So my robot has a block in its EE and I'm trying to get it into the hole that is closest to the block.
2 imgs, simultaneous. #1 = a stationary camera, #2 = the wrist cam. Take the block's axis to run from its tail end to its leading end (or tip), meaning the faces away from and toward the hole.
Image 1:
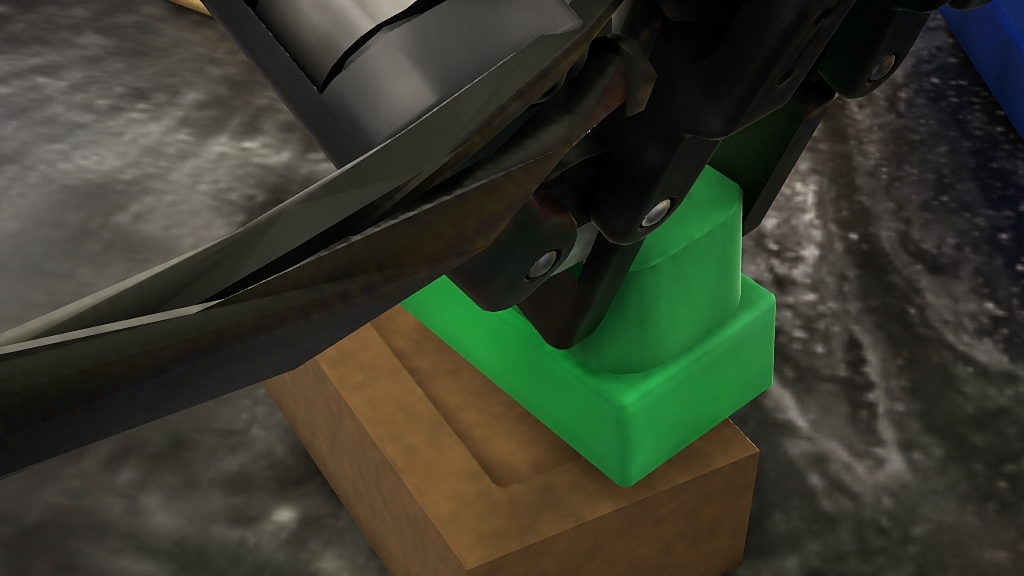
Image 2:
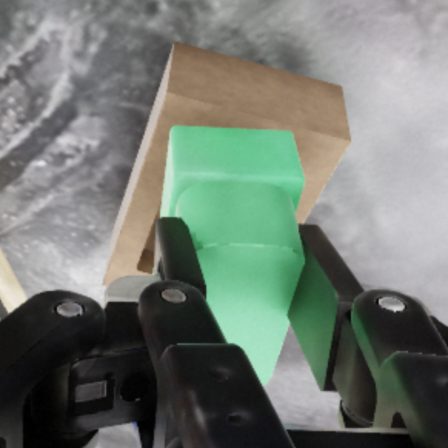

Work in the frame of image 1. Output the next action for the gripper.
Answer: Swing the block's tail end 6° right and 4° farther from the camera, pivoting on its leading end. Roll it 10° clockwise, as seen from its tail end. Shift the block 12.3 mm left and 14.8 mm farther from the camera. Then guide it straight in.
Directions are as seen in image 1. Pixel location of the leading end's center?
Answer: [563, 329]
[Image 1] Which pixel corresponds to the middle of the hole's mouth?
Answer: [489, 339]
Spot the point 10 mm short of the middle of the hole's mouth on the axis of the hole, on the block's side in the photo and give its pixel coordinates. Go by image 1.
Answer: [490, 294]
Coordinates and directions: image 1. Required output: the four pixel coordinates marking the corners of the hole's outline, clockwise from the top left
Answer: [325, 265], [482, 216], [671, 422], [498, 489]
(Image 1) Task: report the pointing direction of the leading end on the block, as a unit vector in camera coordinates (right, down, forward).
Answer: [0.08, 0.73, 0.68]
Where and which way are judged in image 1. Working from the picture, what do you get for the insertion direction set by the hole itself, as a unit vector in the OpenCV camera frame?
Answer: [-0.02, 0.78, 0.63]
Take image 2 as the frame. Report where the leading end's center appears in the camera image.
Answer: [215, 213]
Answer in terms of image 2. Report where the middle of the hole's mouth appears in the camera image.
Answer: [207, 221]
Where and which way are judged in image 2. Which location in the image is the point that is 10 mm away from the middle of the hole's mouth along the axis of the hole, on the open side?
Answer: [206, 244]
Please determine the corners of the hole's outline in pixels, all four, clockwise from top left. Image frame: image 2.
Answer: [186, 133], [294, 162], [225, 293], [135, 270]
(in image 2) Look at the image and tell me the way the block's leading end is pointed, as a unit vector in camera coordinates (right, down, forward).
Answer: [0.03, -0.65, 0.76]
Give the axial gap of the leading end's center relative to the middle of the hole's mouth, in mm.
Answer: 15.5
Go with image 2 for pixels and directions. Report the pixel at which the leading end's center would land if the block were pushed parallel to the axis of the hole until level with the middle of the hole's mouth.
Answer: [217, 177]
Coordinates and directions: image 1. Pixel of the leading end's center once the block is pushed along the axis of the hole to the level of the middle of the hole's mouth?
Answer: [559, 400]
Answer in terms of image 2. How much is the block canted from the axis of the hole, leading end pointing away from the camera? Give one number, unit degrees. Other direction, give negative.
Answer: -1
